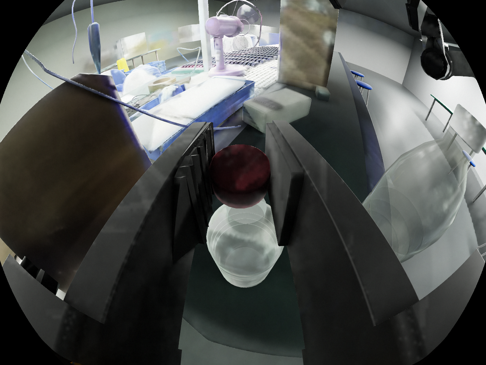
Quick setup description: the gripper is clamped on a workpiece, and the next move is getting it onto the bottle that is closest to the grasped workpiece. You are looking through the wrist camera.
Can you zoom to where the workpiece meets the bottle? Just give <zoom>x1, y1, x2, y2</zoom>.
<zoom>170, 130, 300, 260</zoom>
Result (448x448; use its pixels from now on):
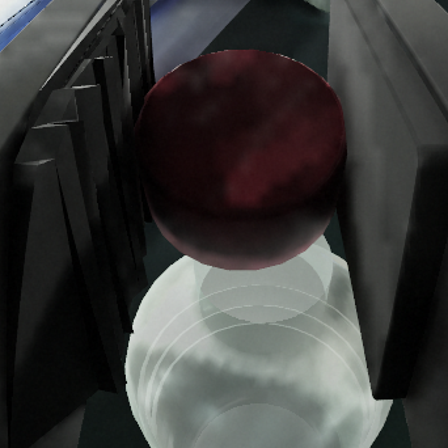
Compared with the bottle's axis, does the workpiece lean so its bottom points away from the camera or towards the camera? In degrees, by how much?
Away, 8.1 degrees
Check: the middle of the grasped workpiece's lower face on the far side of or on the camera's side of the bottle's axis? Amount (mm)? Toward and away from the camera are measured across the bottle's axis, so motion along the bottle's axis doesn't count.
Camera's side, 0.5 mm
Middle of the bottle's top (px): [263, 260]
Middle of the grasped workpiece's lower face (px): [242, 187]
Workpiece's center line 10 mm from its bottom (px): [241, 142]
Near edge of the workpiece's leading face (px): [242, 274]
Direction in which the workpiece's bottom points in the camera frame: [0.00, 0.54, 0.84]
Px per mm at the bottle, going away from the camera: 5.3
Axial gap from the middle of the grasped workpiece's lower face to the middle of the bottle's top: 18.4 mm
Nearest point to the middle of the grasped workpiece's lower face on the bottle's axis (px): [264, 184]
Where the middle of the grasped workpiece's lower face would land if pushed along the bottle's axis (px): [245, 263]
